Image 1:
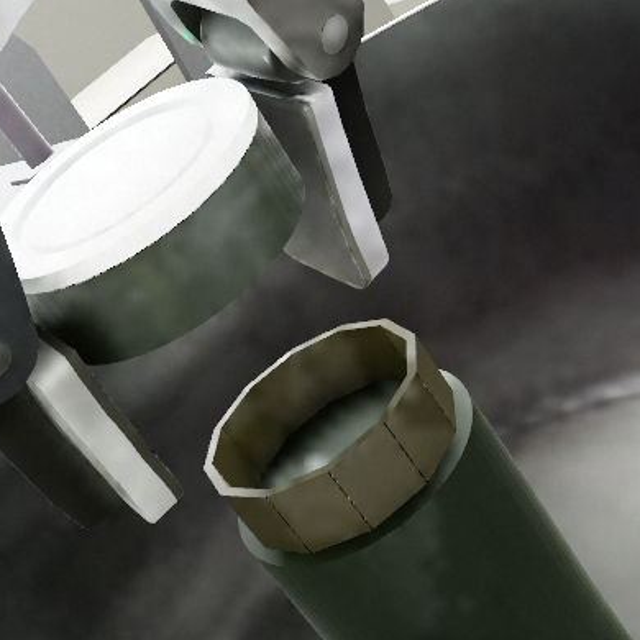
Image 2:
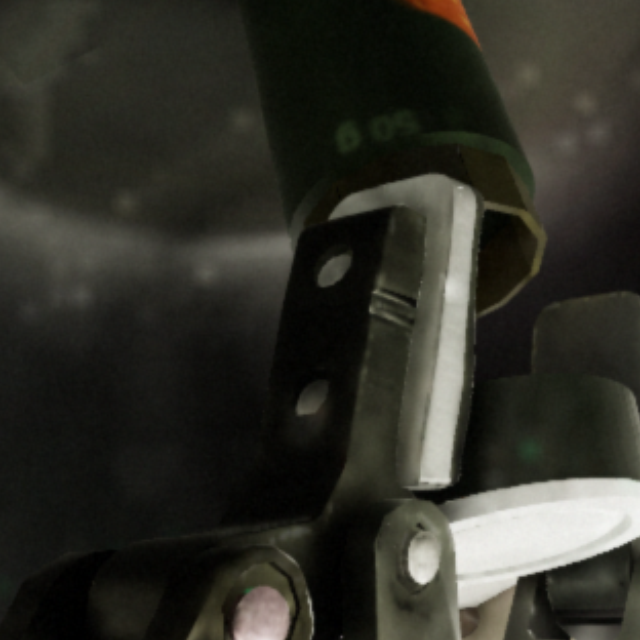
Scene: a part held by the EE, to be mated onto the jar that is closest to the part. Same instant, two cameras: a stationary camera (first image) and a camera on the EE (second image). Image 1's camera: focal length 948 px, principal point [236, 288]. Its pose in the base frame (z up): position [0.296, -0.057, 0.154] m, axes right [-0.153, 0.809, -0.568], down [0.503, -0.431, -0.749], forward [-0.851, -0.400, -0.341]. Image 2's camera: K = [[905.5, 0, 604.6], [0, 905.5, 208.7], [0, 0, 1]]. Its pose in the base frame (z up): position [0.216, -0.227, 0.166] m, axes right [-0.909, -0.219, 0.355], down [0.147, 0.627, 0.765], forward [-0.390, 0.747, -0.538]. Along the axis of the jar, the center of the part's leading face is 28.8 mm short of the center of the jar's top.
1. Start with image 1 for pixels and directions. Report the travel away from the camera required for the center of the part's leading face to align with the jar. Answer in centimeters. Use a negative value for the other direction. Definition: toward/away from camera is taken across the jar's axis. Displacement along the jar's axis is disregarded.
-0.1

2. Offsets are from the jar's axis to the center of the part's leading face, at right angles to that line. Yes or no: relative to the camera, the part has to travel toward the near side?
Yes

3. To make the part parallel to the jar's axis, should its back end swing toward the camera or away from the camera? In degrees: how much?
8° away

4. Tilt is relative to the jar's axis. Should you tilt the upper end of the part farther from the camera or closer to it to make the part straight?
farther

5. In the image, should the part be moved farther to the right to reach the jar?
Yes

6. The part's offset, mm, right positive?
-2 mm
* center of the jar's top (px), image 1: [306, 402]
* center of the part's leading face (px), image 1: [175, 257]
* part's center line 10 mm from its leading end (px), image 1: [133, 200]
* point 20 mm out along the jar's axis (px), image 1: [227, 298]
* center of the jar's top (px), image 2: [436, 276]
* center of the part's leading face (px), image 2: [492, 437]
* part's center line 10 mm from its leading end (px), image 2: [505, 510]
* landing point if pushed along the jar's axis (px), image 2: [438, 267]
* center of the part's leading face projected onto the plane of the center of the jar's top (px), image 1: [292, 408]
